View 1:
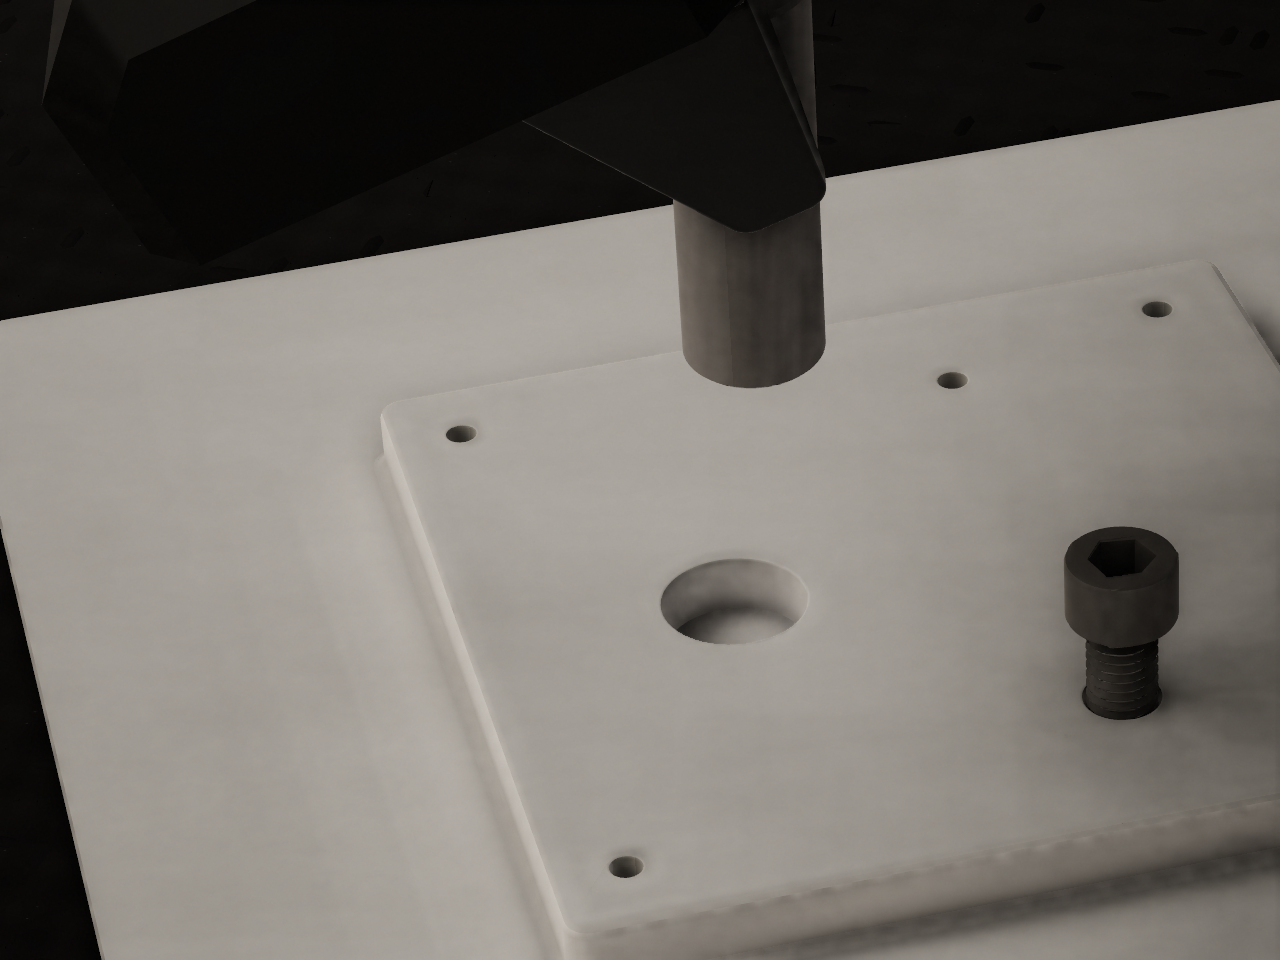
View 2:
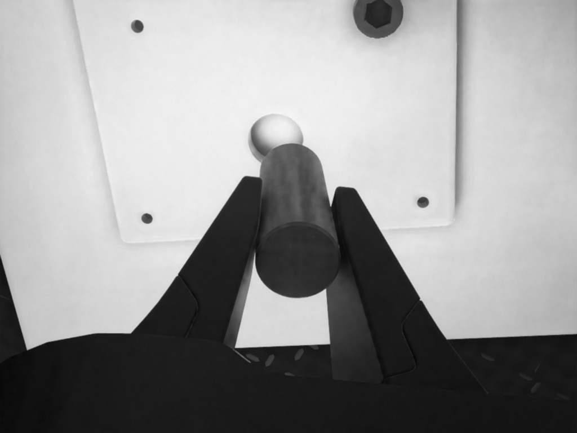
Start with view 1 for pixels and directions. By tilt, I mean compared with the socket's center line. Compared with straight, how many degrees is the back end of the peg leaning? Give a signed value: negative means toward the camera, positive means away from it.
-4.5°
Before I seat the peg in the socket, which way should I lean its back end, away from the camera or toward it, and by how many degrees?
Away from the camera, by 4.5 degrees.
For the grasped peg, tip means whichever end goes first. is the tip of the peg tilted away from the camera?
yes
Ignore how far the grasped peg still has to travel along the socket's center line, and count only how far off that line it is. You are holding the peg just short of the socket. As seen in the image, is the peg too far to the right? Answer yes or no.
Yes
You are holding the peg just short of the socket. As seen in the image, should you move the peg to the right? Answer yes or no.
No
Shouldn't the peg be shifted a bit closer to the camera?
No
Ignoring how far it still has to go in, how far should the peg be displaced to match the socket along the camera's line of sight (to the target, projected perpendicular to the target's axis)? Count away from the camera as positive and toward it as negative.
+6.4 mm
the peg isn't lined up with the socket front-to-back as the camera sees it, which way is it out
forward, toward the camera
